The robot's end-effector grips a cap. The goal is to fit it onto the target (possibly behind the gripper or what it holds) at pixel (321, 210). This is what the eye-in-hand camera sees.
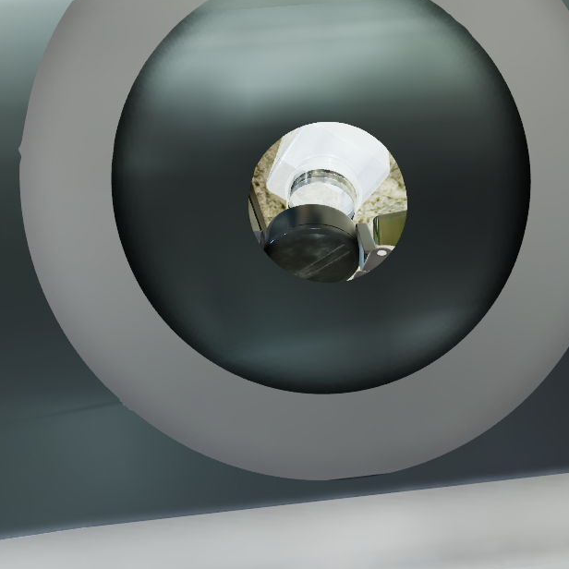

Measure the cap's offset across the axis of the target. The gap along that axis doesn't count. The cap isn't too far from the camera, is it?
No, it isn't.
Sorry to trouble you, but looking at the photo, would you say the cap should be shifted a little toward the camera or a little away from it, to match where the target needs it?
away
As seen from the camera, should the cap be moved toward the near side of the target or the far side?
far
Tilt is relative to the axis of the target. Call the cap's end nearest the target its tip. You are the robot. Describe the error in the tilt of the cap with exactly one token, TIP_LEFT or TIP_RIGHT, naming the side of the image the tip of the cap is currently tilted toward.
TIP_LEFT
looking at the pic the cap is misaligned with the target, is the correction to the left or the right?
to the right
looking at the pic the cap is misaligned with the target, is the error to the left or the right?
to the left
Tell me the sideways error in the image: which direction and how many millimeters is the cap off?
Left, 3 mm
